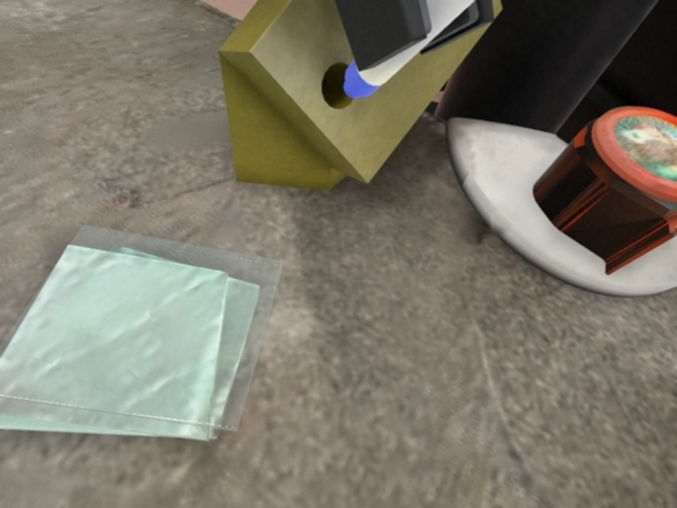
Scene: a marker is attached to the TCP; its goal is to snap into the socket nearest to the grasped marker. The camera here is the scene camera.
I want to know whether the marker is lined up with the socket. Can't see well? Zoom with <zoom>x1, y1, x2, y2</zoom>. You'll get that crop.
<zoom>300, 40, 400, 140</zoom>
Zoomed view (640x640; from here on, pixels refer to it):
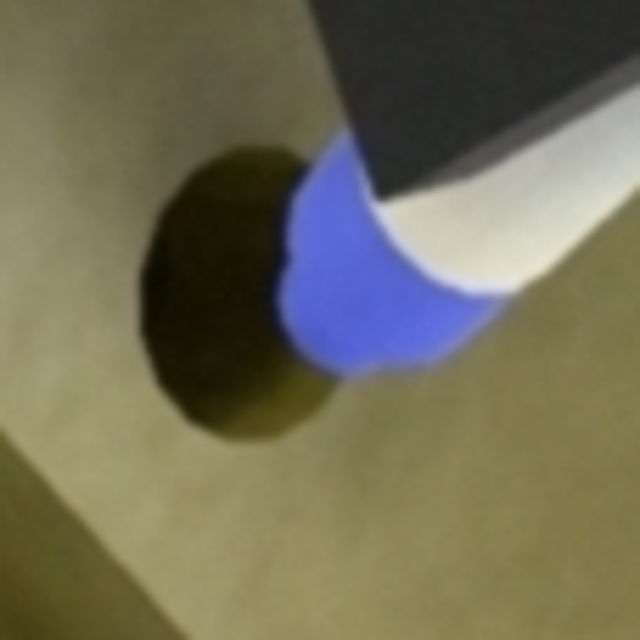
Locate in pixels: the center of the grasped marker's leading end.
(337, 309)
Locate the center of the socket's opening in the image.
(255, 298)
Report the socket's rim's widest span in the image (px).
300 px
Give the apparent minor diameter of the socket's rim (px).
226 px
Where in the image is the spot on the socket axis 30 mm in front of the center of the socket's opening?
(634, 357)
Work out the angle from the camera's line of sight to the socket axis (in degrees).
34°
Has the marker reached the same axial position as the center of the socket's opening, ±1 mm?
No
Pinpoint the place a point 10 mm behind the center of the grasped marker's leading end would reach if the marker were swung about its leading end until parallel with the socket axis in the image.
(458, 328)
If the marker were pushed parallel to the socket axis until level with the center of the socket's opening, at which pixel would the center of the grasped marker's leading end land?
(256, 297)
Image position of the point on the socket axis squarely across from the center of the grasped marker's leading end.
(336, 310)
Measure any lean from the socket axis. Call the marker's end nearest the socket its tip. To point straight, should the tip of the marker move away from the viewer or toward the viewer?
toward
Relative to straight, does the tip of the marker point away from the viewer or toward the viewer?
away
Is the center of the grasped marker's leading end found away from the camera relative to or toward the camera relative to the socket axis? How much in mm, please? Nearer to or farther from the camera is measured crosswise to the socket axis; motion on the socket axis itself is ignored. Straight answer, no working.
0.0 mm
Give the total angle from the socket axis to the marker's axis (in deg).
30°
